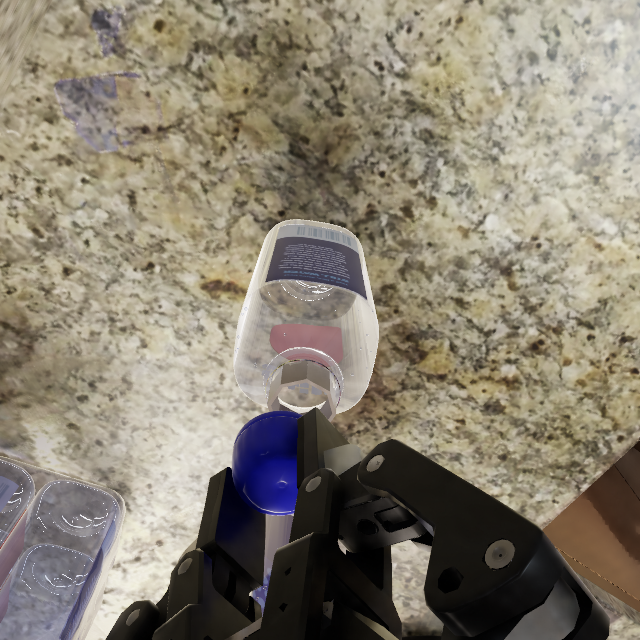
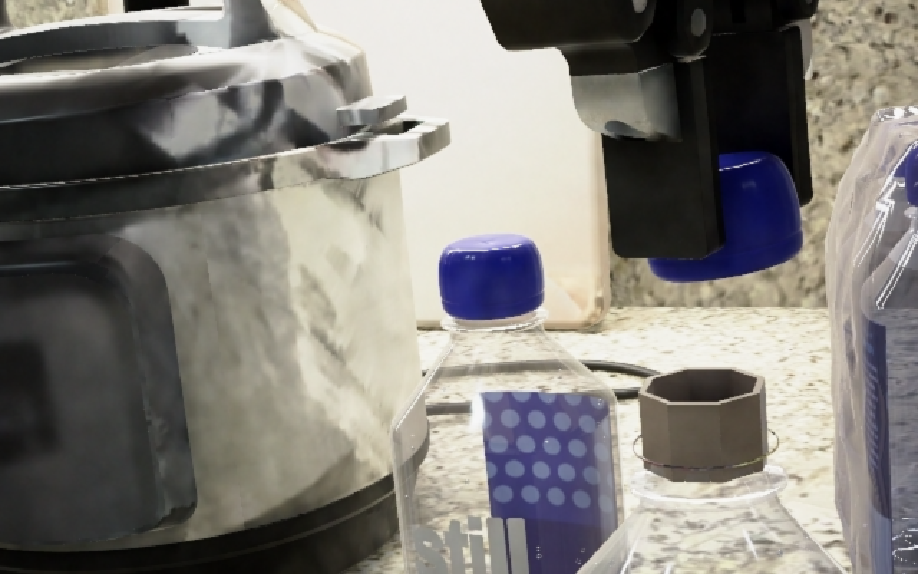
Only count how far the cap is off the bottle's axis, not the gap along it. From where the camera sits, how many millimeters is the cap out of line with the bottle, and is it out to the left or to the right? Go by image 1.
7.1 mm, to the left
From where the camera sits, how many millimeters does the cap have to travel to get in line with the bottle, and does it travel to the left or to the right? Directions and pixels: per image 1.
7.1 mm, to the right
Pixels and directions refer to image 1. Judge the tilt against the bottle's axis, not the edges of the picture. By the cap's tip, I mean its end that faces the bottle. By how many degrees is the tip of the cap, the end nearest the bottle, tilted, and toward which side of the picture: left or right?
6° to the left
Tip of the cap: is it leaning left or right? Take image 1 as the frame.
Left.
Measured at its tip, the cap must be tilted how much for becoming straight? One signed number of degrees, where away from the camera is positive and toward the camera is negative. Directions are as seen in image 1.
+4°
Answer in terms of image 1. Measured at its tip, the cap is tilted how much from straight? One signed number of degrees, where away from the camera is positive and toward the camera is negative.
-4°
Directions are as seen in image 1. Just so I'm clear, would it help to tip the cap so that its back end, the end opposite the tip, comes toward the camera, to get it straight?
Yes
